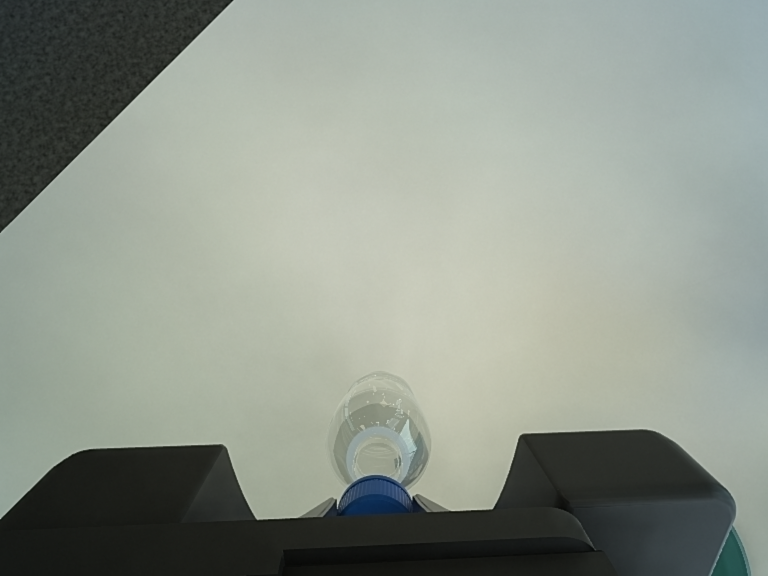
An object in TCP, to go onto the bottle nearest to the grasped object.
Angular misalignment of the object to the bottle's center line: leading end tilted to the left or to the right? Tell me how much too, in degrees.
0°

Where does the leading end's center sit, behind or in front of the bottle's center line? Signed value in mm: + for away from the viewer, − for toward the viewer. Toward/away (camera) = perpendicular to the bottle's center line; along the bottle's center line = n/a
6

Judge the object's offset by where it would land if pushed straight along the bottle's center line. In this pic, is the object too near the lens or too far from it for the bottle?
Too far
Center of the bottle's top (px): (377, 469)
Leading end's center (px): (375, 513)
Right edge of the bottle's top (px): (403, 469)
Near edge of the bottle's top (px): (378, 442)
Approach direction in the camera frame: [0.00, 0.10, 0.99]
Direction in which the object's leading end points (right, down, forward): [-0.01, 0.03, 1.00]
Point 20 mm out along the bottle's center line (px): (377, 487)
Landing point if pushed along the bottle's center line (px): (376, 483)
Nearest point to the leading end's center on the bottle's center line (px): (376, 496)
